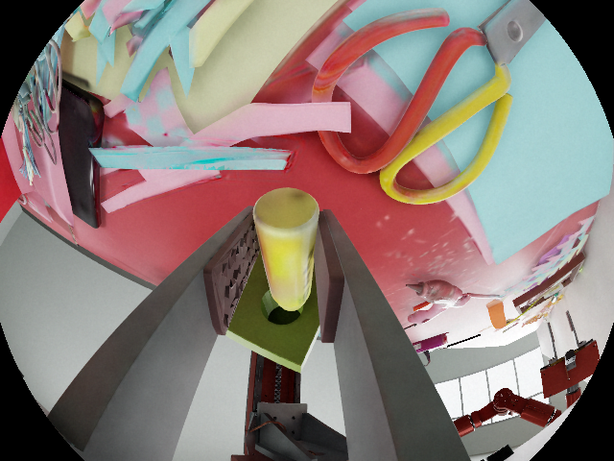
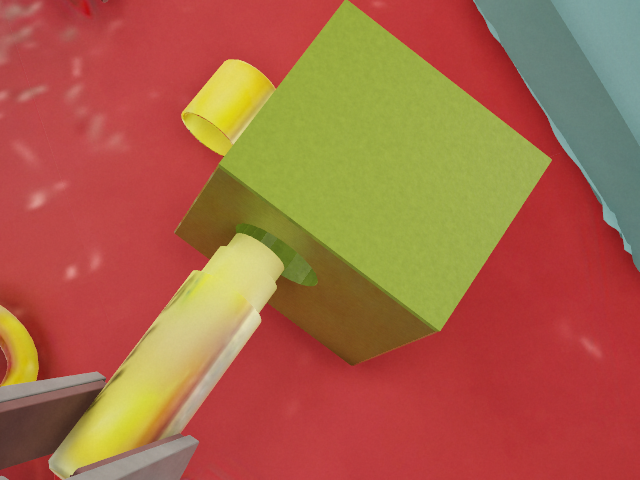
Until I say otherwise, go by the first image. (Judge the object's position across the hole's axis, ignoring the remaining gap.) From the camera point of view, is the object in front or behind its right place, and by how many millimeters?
Behind, 3 mm
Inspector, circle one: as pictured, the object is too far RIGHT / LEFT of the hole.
Right
